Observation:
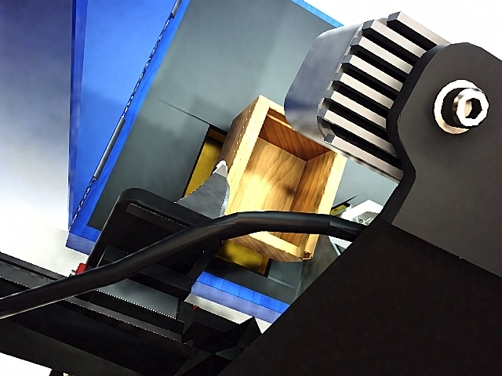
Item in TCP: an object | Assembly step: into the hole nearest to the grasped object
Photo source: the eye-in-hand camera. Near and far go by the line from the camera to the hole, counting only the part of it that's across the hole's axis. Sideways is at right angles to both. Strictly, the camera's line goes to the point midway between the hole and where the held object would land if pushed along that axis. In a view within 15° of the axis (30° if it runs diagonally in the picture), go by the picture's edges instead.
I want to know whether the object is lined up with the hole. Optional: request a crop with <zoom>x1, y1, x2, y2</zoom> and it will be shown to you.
<zoom>50, 40, 340, 330</zoom>
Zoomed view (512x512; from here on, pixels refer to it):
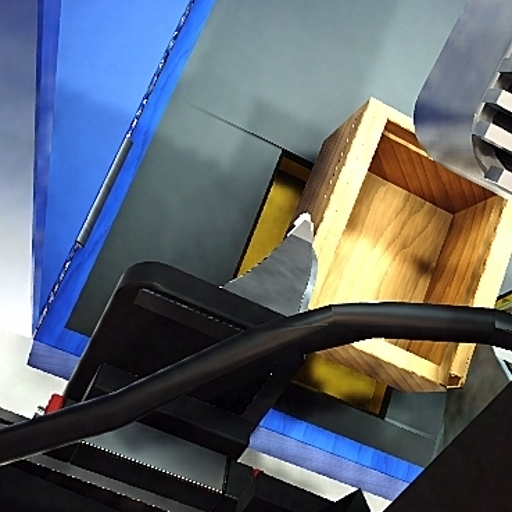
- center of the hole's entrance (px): [332, 282]
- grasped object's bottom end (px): [364, 265]
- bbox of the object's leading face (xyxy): [248, 140, 467, 392]
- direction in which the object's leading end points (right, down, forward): [-0.36, 0.16, 0.92]
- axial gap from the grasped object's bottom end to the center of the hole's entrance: 2.6 mm
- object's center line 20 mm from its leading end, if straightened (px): [397, 246]
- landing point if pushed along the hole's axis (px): [360, 267]
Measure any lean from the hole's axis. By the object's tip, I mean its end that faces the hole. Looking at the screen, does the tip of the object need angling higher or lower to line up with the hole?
Lower
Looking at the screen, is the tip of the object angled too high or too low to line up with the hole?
Too high
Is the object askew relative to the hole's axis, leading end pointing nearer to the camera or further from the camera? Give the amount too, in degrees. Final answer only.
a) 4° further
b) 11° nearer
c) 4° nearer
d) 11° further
a
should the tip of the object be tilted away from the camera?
no
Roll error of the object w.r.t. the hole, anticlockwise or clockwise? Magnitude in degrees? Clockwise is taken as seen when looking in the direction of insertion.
1° clockwise
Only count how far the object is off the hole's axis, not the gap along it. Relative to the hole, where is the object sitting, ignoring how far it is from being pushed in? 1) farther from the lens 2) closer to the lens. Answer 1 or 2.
1
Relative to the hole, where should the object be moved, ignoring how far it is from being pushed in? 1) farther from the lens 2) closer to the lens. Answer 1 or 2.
2
